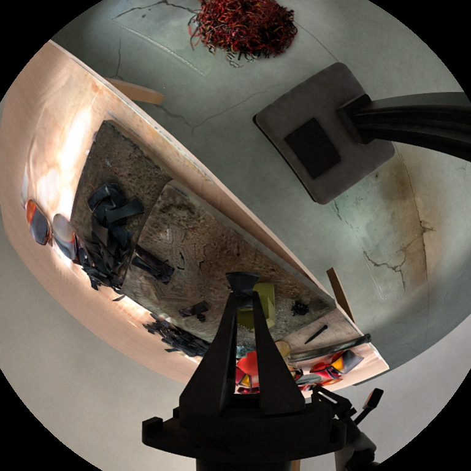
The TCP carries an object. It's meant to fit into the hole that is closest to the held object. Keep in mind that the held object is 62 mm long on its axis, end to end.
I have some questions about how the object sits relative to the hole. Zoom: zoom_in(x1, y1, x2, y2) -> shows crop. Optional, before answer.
zoom_in(190, 230, 290, 330)
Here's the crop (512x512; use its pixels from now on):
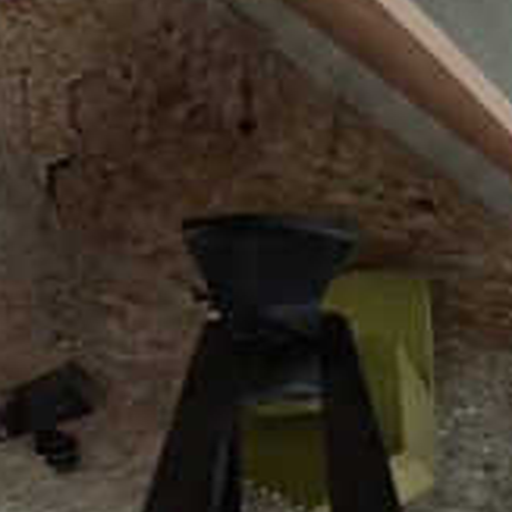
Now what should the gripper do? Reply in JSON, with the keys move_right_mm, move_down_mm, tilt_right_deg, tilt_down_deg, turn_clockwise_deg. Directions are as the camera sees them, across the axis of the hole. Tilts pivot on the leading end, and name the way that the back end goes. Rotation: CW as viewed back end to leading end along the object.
{"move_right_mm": 0.0, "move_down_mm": 0.1, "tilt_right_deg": -11, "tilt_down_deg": 5, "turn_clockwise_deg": 0}
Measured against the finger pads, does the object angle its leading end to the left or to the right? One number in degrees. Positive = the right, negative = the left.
+1
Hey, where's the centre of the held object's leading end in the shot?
(299, 398)
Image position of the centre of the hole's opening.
(307, 405)
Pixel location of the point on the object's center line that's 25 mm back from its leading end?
(289, 344)
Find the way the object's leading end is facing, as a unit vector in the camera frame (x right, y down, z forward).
[0.11, 0.64, 0.76]
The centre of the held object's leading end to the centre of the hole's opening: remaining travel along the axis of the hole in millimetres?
5.7 mm
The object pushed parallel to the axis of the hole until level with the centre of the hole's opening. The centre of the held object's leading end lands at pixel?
(307, 405)
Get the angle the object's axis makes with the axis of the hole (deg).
12
